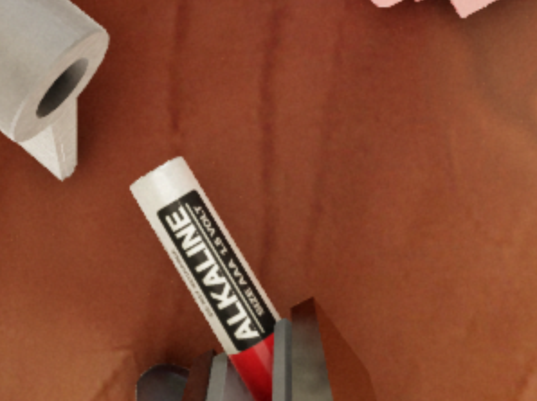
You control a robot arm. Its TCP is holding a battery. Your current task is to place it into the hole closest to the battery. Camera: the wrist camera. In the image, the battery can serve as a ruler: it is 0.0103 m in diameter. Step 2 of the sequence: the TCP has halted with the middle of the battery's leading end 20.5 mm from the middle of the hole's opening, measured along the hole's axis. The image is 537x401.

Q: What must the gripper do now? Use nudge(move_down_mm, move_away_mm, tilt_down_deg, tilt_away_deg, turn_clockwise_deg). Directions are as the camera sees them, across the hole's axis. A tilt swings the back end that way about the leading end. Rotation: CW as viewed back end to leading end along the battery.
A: nudge(-0.8, -2.9, -19, 0, 0)
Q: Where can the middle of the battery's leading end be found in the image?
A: (154, 170)
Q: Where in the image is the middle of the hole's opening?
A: (62, 88)
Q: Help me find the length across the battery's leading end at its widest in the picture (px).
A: 61
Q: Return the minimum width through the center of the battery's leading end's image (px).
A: 4
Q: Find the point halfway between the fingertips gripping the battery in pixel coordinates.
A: (277, 368)
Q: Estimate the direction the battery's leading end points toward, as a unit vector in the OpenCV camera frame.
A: [-0.51, -0.85, 0.15]
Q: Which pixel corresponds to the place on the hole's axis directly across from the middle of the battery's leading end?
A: (156, 166)
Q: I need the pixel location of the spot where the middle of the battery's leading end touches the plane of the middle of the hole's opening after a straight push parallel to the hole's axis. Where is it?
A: (63, 94)
